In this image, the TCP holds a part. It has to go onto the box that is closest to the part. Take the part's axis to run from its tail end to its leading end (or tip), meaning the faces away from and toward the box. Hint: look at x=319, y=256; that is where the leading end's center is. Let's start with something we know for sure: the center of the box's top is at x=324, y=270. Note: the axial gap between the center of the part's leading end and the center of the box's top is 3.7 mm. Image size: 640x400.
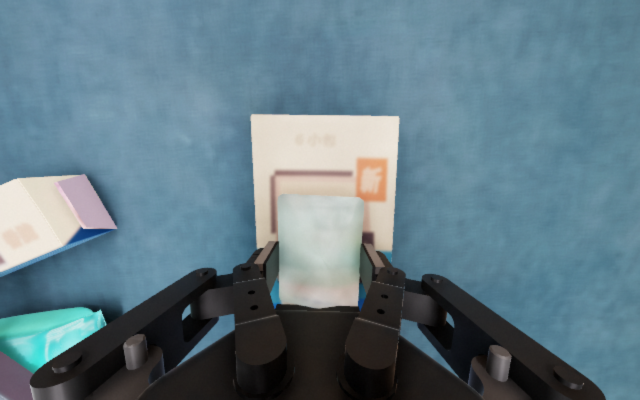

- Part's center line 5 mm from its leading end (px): x=319, y=259
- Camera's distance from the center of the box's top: 16.7 cm
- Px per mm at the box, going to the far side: 1.3
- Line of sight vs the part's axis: 23°
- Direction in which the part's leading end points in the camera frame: [0.00, -0.16, 0.99]
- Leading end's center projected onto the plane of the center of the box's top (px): x=319, y=253
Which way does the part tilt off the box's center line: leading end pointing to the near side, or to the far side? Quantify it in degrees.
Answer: 0°
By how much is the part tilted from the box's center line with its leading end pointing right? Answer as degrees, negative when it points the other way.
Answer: 0
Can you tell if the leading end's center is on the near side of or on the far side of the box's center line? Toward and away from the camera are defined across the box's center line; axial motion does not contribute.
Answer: Near side
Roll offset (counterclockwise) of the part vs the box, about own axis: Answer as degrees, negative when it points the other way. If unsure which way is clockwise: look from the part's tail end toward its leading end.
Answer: -1
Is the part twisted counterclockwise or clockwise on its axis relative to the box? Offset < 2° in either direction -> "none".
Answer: none
